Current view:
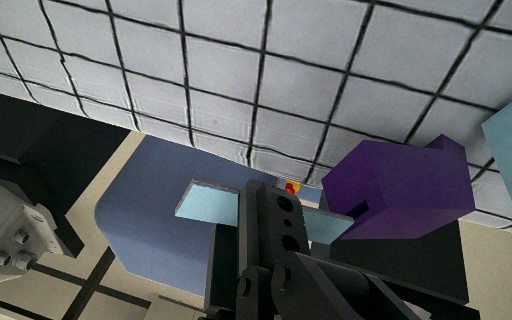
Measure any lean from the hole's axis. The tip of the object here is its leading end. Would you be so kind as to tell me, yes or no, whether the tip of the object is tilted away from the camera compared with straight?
Yes

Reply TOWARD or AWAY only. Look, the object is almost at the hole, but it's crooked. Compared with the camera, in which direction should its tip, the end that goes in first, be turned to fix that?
TOWARD

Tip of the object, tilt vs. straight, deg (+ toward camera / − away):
-5°

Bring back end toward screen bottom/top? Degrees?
Toward screen bottom, 10°

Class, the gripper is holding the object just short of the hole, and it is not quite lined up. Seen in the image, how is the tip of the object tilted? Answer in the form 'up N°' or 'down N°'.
down 10°

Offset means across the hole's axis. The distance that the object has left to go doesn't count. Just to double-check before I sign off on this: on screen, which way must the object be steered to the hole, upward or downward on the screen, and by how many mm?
Upward, 8.2 mm

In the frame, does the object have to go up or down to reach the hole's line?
It has to go up in the frame.

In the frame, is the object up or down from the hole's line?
It's down from the line in the frame.

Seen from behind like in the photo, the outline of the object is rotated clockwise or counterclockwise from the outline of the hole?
counterclockwise

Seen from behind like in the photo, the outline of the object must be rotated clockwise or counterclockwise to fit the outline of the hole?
clockwise
